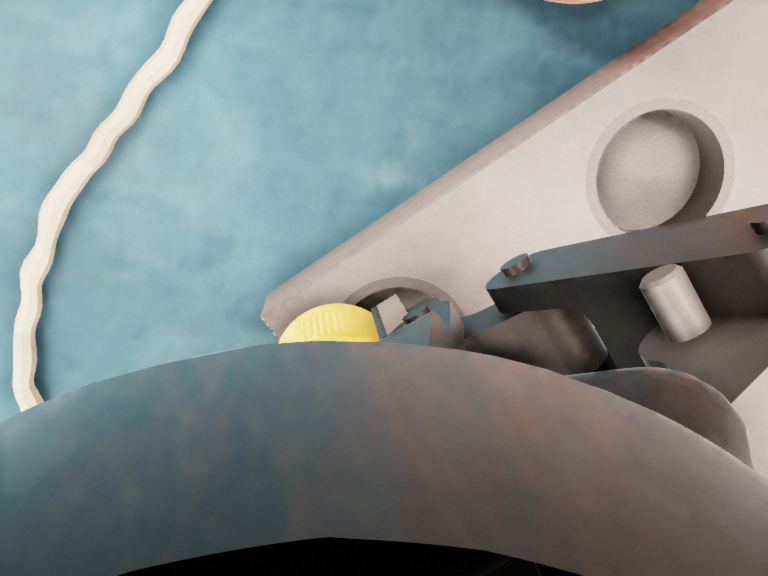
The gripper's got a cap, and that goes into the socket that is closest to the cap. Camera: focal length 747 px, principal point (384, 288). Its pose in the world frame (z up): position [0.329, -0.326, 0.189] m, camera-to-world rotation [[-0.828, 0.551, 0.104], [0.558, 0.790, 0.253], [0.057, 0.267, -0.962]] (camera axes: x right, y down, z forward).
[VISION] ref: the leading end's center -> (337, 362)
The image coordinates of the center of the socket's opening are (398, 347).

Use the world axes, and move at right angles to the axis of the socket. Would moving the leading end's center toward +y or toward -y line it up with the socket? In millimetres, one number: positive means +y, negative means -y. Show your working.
Move to the right ≈ 14.9 mm, along [-0.88, 0.48, 0.00]
Move further from the camera ≈ -0.5 mm, along [0.48, 0.88, 0.00]
y: 14.9 × 0.48 + -0.5 × 0.88 = 6.7 mm
Final answer: 6.7

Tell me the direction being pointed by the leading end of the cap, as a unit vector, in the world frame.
[0.05, -0.03, -1.00]

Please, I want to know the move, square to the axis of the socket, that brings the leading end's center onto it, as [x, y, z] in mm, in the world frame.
[-13.4, 6.7, 0.0]

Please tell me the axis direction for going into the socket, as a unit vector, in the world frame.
[0.00, 0.00, -1.00]

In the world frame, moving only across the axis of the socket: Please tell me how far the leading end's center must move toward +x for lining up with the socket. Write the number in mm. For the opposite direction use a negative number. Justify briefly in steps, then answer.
Move to the right ≈ 14.9 mm, along [-0.88, 0.48, 0.00]
Move further from the camera ≈ -0.5 mm, along [0.48, 0.88, 0.00]
x: 14.9 × -0.88 + -0.5 × 0.48 = -13.4 mm
Final answer: -13.4

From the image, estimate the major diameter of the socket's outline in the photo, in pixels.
125

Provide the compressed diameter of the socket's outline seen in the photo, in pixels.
116

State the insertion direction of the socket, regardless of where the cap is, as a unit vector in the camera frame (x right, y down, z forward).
[-0.06, -0.27, 0.96]

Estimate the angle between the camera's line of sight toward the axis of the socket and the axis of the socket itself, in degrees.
21

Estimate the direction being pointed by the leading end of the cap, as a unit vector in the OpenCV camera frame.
[-0.12, -0.26, 0.96]

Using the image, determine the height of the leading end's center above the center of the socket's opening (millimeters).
4.4

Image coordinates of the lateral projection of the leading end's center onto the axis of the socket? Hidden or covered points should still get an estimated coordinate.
(400, 353)

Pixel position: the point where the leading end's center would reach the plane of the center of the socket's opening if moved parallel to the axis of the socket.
(337, 356)
